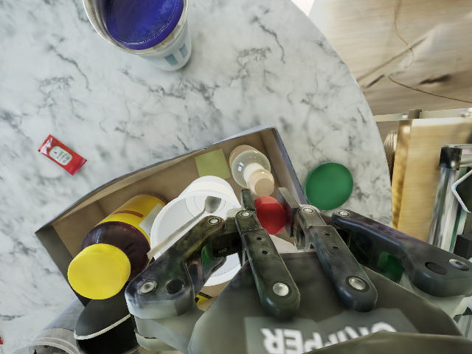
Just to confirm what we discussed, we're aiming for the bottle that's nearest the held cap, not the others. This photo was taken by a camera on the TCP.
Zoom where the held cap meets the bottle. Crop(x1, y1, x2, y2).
crop(210, 170, 310, 270)
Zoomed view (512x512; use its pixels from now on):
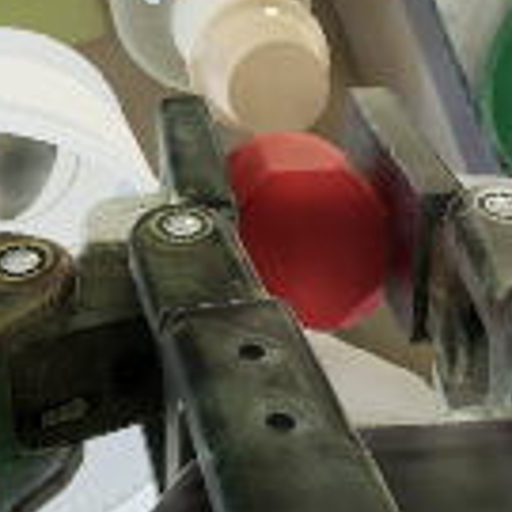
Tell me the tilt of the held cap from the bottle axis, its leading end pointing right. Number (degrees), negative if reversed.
0
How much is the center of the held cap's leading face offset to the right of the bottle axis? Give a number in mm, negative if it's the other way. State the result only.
-5
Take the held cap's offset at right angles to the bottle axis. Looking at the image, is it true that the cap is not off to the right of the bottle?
Yes
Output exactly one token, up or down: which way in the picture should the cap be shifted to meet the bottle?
up
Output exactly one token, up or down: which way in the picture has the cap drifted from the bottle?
down
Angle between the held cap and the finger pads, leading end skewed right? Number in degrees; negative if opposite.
0
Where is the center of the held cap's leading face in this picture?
[283, 208]
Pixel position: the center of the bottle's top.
[278, 90]
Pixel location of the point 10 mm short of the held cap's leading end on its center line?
[297, 236]
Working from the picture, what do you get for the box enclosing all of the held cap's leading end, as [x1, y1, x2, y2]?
[202, 130, 363, 283]
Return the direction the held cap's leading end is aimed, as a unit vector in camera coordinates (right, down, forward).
[-0.06, -0.23, 0.97]
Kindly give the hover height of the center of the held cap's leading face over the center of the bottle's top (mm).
29
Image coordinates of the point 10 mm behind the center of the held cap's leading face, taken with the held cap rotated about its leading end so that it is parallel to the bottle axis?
[297, 235]
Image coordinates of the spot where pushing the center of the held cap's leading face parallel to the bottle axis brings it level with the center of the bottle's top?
[250, 146]
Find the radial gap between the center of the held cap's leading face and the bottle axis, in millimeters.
11
